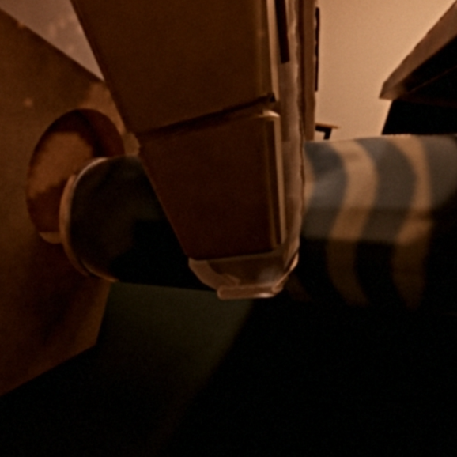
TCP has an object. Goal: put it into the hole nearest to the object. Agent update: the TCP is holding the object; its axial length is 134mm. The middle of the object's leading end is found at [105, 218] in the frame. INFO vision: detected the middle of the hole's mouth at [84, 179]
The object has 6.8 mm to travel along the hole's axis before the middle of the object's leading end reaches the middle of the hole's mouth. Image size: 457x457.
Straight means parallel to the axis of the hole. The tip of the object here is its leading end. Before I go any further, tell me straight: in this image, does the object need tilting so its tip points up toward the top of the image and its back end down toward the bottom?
Yes
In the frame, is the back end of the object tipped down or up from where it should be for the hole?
up
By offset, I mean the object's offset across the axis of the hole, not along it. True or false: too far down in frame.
True
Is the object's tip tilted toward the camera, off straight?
No.
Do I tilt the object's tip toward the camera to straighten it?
Yes.
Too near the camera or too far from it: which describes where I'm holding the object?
Too far from it.
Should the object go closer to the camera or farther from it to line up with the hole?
Closer
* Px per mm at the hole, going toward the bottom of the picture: 2.5
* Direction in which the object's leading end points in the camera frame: [-0.93, -0.01, 0.36]
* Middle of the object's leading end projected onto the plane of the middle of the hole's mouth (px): [92, 214]
